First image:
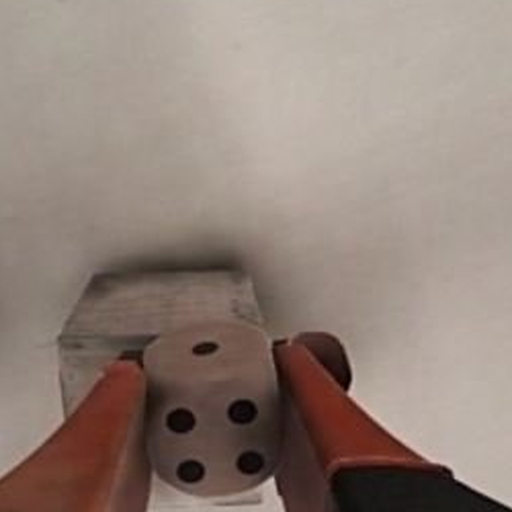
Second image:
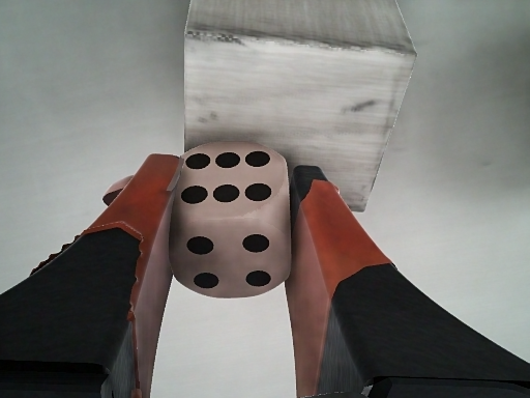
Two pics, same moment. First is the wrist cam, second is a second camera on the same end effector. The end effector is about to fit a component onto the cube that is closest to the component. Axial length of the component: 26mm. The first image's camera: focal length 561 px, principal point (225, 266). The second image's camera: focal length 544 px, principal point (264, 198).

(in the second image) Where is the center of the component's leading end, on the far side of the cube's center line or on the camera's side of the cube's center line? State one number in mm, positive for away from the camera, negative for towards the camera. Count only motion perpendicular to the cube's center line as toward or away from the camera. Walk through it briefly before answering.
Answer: The second image: leading end at (233, 181), cube at (287, 137)
The first image: leading end at (213, 372), cube at (164, 427)
Let g be the gap along the axis, d the offset away from the second image's camera, and s the offset to the right in the second image
s ≈ -13.2 mm
In the second image it looks 10.1 mm out along the axis: 0.63 g + 0.78 d + 0.06 s = 10.1
In the first image it looks -13.0 mm out along the axis: 0.54 g - 0.82 d + 0.19 s = -13.0
Solving: g = 0.8 mm, d = 13.3 mm
So: 13.3
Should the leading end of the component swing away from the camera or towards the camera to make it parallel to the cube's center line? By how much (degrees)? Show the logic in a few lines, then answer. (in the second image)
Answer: If it were straight, the component would be seen about 43° from end-on
It's seen about 41° from end-on
Its tail end leans 43 - 41 = 2° towards the camera, so its leading end points away from the camera
So: towards, 2°
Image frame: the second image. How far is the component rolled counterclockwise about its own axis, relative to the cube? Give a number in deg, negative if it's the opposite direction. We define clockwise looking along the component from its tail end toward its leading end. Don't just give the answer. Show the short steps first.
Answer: Across its leading end, its midline runs from (180, 183) to (285, 179)
Matched to the cube, that would run from (180, 178) to (285, 185)
So it's rolled about 8° counterclockwise
So: 8
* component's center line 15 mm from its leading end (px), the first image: (214, 408)
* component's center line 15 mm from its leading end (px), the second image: (231, 225)
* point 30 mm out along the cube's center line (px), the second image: (294, 234)
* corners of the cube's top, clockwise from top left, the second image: (182, 32), (420, 54), (365, 214), (183, 202)
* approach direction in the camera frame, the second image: [-0.01, -0.71, 0.70]
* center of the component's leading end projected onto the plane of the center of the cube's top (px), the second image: (233, 179)
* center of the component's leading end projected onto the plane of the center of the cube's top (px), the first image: (213, 370)
